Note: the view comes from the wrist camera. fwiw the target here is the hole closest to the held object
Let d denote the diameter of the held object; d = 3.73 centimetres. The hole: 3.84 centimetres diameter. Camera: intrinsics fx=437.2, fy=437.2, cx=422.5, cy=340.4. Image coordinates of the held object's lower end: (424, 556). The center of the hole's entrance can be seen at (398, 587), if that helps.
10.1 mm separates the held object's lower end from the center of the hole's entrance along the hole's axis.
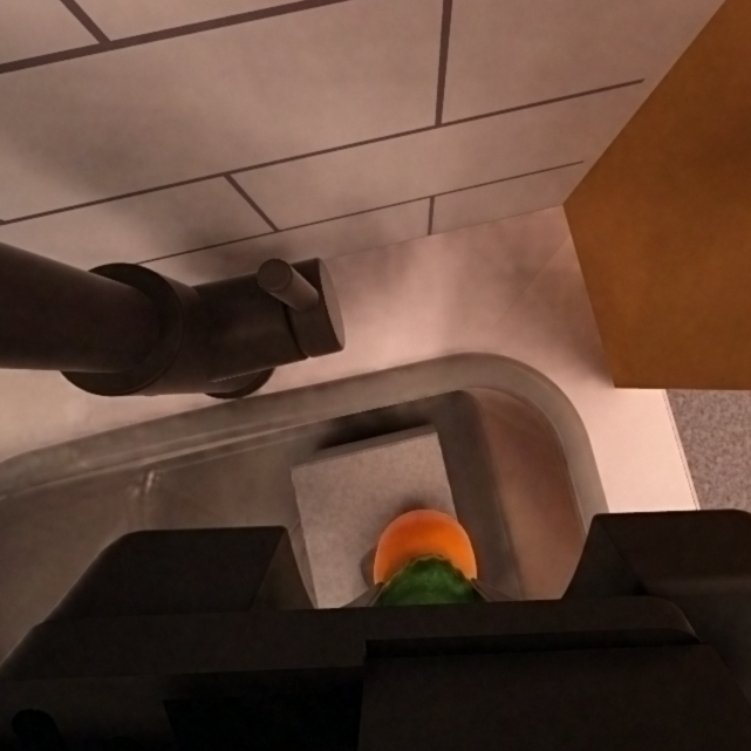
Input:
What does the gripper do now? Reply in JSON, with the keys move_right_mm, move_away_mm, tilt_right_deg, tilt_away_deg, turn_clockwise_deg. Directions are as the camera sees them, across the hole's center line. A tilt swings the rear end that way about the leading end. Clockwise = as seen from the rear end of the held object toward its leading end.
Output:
{"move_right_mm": -9.9, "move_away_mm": 16.4, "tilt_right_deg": 0, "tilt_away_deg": -3, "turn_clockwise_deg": 0}

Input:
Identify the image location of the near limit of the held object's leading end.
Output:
(426, 507)

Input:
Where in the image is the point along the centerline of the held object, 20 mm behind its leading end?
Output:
(425, 582)

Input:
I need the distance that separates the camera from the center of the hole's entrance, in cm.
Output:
20.5 cm

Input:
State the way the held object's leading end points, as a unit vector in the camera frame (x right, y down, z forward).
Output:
[-0.01, 0.05, 1.00]

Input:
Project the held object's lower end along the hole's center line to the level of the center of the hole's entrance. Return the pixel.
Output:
(424, 546)

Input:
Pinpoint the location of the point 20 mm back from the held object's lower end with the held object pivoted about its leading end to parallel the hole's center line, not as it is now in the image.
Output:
(425, 578)

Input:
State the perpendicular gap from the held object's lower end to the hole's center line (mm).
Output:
19
